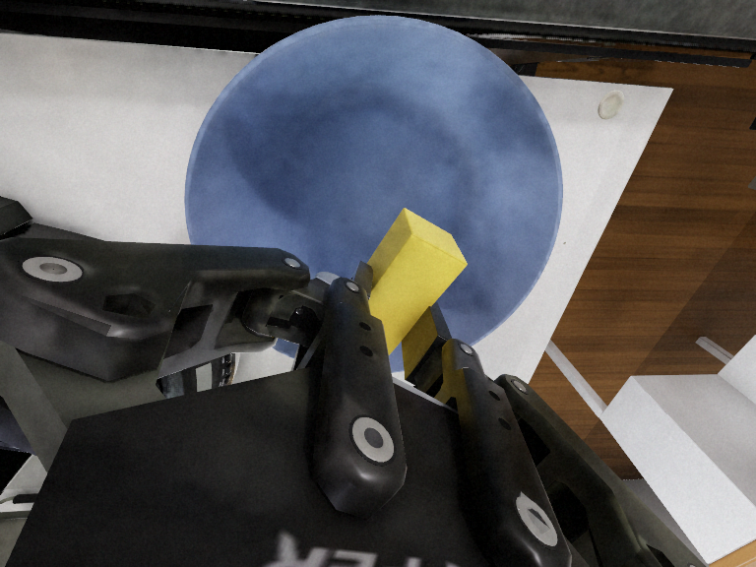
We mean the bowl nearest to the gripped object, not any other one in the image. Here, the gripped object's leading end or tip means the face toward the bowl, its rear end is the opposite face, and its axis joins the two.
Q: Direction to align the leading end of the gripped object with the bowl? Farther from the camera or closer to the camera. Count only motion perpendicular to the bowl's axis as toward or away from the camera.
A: Closer
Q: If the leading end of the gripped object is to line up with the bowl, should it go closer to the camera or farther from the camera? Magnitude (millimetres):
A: Closer, 18.5 mm
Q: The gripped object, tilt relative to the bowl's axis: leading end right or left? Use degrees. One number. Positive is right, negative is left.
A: +2
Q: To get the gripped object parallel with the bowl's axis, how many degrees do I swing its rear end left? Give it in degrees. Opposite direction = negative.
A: -2
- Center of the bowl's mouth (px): (379, 250)
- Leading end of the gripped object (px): (380, 287)
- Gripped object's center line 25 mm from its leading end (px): (384, 320)
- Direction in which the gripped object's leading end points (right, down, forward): [-0.05, -0.57, 0.82]
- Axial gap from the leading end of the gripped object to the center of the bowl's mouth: 3.6 mm
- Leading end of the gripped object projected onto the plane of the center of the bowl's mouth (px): (380, 283)
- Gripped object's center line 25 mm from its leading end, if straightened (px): (385, 319)
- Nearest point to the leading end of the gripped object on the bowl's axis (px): (379, 253)
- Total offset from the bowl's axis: 18.6 mm
